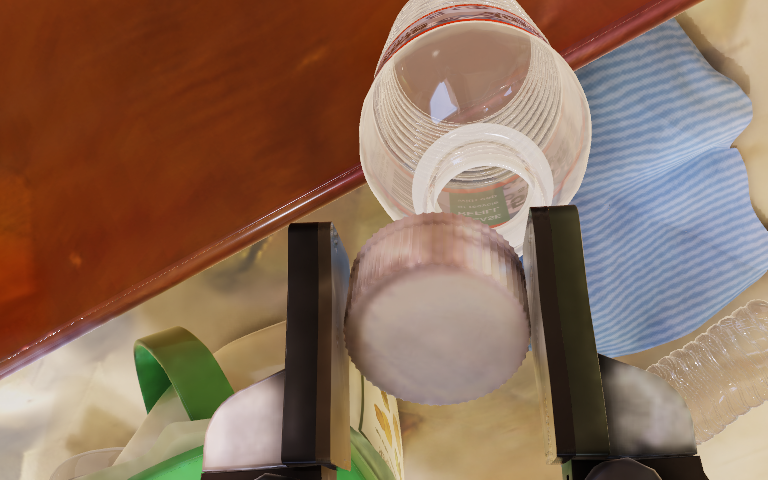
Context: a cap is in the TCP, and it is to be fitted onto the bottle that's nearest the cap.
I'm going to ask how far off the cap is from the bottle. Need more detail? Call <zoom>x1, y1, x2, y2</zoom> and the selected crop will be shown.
<zoom>240, 100, 570, 430</zoom>
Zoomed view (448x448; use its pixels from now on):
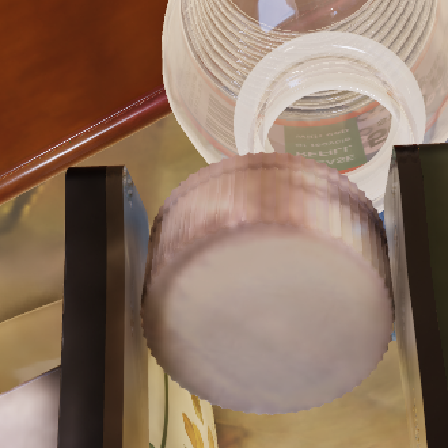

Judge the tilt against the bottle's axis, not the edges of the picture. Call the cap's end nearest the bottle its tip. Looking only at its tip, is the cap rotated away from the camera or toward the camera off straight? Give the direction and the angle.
Toward the camera, 8°

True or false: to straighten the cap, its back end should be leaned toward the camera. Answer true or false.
true

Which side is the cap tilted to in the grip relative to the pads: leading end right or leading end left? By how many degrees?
1° right

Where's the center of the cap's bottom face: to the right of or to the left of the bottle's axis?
left

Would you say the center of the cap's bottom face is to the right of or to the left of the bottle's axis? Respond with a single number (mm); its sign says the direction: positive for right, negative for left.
-11
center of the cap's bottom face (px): (267, 251)
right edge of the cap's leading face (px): (387, 243)
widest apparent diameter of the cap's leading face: 238 px
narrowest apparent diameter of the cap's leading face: 192 px
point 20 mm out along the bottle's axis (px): (343, 210)
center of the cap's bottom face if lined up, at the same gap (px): (349, 246)
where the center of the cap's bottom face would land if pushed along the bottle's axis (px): (266, 160)
